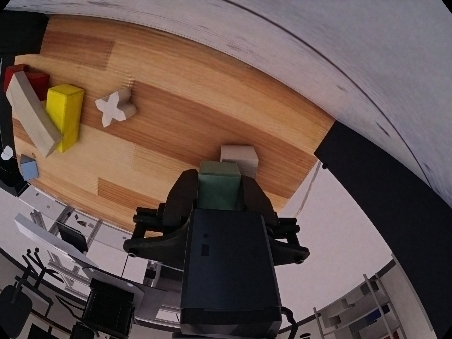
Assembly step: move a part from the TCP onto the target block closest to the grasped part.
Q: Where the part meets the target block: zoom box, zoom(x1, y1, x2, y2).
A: zoom(180, 130, 330, 280)
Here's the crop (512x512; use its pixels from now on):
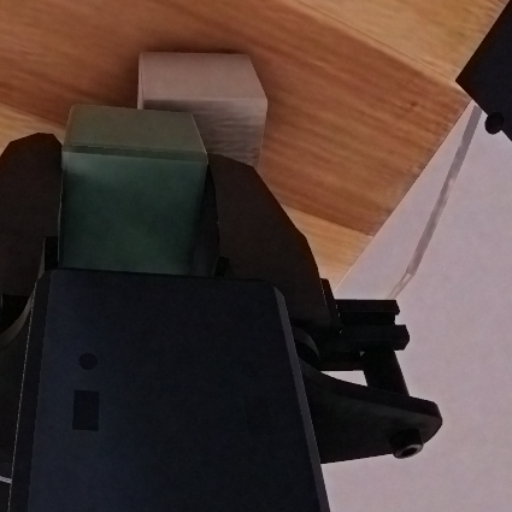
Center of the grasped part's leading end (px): [127, 165]
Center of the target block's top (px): [202, 152]
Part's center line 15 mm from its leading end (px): [128, 190]
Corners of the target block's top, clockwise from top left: [142, 98], [269, 100], [254, 200], [138, 200]
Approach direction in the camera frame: [-0.05, -0.51, 0.86]
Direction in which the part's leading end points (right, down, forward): [-0.07, -0.33, 0.94]
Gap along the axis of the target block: 3.1 mm
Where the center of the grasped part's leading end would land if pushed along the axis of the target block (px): [126, 158]
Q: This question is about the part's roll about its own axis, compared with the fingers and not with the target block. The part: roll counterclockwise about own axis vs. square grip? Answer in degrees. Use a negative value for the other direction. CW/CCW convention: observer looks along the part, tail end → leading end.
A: 1
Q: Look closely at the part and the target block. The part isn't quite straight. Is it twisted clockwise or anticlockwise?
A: clockwise
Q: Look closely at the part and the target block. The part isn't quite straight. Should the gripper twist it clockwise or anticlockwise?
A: anticlockwise
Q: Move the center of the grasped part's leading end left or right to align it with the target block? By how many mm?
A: 18.6 mm right
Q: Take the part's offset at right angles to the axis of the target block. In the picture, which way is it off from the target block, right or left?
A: left
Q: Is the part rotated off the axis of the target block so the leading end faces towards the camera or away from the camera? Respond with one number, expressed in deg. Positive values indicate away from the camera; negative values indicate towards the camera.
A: 11
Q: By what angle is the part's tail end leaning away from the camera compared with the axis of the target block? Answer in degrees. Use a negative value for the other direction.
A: -11
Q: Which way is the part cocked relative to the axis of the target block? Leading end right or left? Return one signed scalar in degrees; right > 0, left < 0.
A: -2
